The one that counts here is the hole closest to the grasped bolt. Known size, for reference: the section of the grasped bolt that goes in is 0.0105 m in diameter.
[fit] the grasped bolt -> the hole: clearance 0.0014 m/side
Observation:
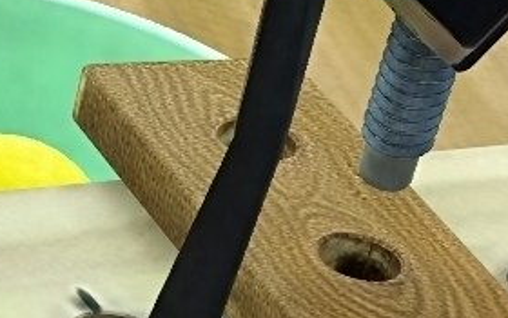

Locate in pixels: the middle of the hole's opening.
[360, 256]
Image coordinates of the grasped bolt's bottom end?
[384, 175]
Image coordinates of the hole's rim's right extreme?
[402, 268]
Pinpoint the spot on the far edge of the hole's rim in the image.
[365, 236]
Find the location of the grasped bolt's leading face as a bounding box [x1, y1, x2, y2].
[357, 156, 411, 193]
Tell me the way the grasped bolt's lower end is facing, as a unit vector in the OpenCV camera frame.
[-0.20, 0.74, 0.64]
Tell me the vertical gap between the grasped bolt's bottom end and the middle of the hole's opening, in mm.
15.5
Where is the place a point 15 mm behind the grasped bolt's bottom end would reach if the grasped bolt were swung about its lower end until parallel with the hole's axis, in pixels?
[407, 88]
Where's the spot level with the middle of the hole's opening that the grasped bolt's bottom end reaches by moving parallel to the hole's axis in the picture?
[361, 262]
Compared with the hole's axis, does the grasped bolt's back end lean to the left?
no
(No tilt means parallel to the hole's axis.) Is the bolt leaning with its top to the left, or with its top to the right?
Top to the right
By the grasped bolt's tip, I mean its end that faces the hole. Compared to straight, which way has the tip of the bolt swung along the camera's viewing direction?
Away from the camera
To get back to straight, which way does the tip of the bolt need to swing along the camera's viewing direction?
Toward the camera
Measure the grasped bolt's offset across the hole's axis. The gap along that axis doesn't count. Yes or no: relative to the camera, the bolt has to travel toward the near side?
No
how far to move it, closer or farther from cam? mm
farther, 1.7 mm
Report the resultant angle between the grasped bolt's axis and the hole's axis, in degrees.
11
